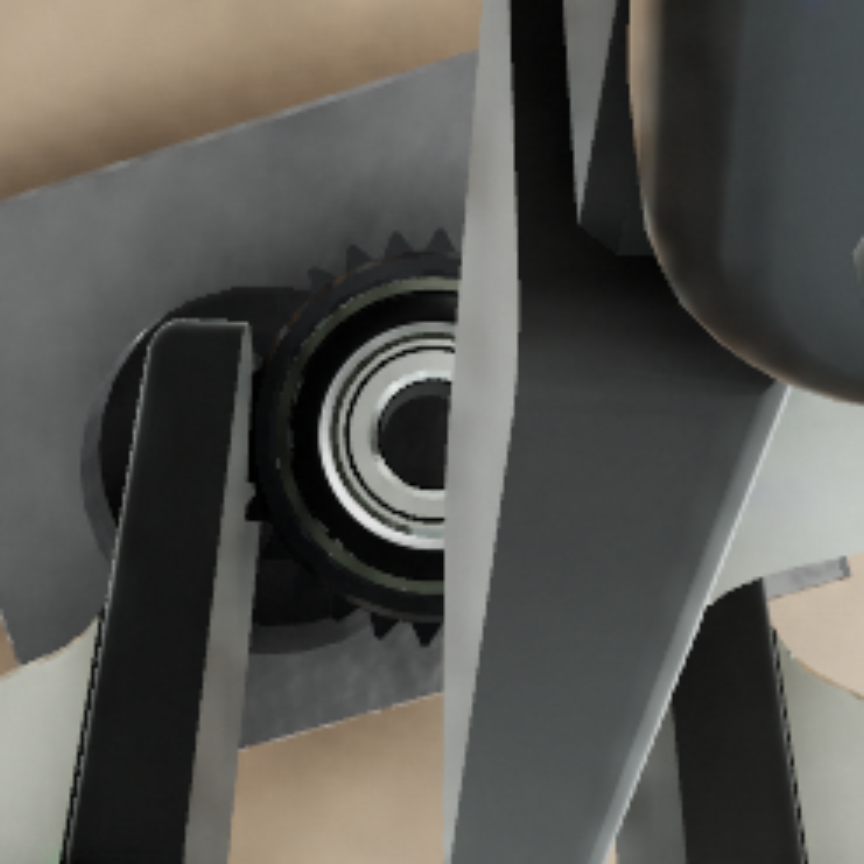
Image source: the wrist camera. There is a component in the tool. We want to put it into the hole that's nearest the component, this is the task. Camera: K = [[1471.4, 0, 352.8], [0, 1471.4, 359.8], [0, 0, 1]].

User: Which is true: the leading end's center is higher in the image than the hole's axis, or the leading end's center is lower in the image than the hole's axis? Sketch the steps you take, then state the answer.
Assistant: Leading end at [429, 444], hole at [266, 473]
Gap along the axis ≈ 4.7 mm
Pushed straight in, it lands at [428, 433]
Its miss has a component of 41.3 px up in the image
Scale that way ≈ 12.32 px/mm
Offset = 41.3 / 12.32 = 3.4 mm
=> higher
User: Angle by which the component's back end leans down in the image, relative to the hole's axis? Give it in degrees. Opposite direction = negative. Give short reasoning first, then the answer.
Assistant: Leading end at [429, 444]
10 mm back along its center line: [432, 435]
If it were straight, that would be at [432, 471]
The difference has a component of 34.6 px up in the image
At about 14.13 px/mm, that's 34.6 / 14.13 = 2.4 mm
Its back end leans asin(2.4 / 10) = 14° that way, so its leading end points down in the image
=> -14
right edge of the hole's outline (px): [455, 474]
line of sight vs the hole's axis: 13°
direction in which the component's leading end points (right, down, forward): [0.03, 0.12, 0.99]
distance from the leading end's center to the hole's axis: 13.3 mm
